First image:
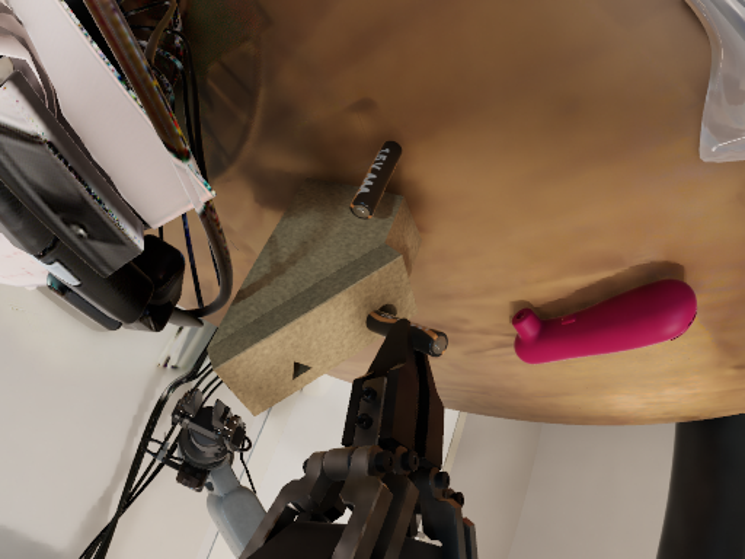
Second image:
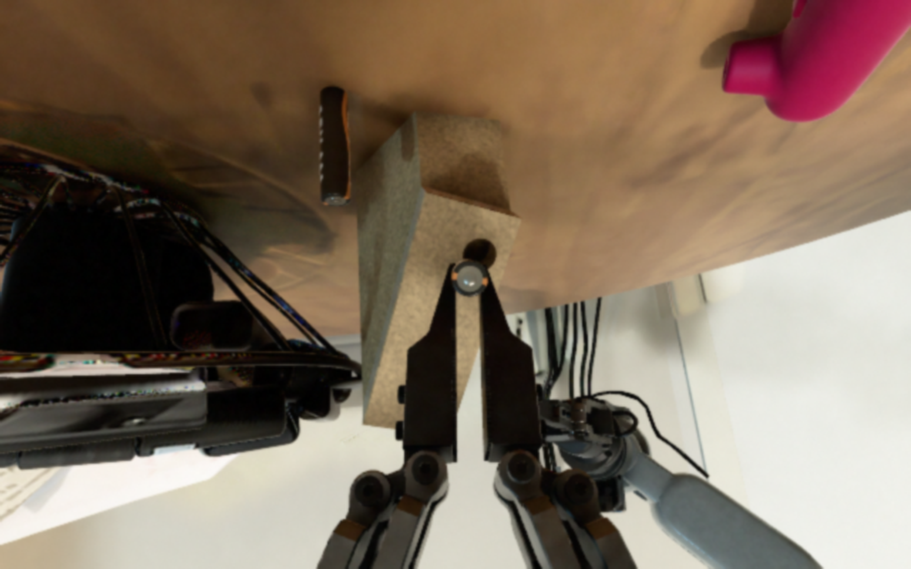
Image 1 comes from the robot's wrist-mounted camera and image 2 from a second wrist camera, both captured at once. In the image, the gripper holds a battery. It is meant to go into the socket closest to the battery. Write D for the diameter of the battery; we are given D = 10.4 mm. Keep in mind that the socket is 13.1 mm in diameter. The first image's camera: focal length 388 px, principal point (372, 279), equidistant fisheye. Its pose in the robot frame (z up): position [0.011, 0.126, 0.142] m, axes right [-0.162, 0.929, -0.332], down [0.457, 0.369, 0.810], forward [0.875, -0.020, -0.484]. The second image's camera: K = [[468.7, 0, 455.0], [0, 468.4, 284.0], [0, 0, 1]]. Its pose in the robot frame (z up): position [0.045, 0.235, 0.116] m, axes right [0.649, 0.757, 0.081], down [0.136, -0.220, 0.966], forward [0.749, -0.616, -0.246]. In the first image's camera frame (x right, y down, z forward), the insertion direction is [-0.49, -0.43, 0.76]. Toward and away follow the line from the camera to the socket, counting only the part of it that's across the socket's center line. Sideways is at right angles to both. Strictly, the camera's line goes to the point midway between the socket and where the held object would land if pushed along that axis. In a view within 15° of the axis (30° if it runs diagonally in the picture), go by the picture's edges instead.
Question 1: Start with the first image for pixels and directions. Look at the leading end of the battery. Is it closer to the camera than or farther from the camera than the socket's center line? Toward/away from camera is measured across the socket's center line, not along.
closer
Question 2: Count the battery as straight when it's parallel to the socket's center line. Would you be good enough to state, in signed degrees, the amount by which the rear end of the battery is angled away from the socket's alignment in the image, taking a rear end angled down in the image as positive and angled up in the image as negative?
-15°
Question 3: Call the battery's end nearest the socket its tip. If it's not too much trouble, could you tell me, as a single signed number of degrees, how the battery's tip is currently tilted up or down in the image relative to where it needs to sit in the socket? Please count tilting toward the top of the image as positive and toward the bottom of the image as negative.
-15°
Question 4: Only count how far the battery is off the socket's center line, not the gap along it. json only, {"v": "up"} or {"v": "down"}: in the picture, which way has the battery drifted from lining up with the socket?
{"v": "down"}
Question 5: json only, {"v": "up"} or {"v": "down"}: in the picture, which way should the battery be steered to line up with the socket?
{"v": "up"}
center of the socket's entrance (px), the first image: (385, 315)
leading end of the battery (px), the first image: (373, 320)
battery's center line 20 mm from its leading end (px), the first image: (401, 330)
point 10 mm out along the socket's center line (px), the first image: (396, 326)
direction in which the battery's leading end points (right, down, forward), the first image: [-0.58, -0.14, 0.80]
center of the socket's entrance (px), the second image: (479, 255)
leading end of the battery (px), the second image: (465, 272)
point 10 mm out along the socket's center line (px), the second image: (485, 262)
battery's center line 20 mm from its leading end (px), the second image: (466, 275)
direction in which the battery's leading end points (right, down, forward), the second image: [-0.01, -0.06, 1.00]
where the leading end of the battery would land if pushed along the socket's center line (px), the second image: (463, 270)
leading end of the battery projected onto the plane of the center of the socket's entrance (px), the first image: (370, 317)
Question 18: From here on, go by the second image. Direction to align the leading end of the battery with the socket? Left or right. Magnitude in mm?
6.2 mm right
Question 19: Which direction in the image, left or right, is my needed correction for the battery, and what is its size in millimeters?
Right, 6.2 mm
